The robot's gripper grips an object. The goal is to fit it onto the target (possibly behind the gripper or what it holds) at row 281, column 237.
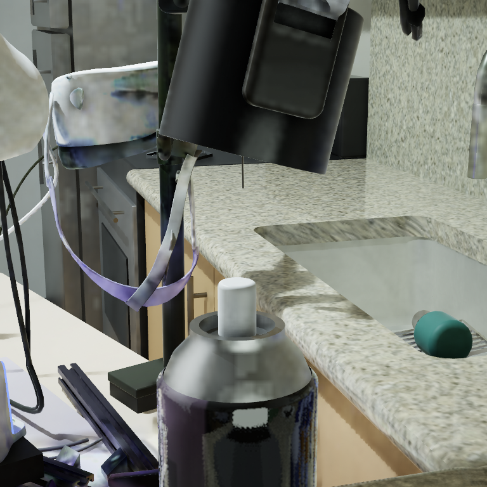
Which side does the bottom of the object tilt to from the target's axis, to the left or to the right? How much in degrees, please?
14° left
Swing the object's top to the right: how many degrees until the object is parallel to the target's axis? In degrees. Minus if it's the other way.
-14
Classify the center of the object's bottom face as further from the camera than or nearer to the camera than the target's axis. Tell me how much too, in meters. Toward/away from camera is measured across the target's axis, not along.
0.0008 m further
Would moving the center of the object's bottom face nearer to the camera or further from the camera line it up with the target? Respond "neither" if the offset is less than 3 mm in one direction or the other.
neither
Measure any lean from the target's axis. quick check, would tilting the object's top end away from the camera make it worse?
yes
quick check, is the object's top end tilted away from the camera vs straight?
yes
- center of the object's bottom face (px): (242,154)
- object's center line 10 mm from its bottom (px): (250,121)
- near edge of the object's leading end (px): (245,157)
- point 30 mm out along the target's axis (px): (237,185)
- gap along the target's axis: 0.0394 m
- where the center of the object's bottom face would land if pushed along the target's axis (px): (242,280)
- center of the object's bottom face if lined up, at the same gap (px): (237,154)
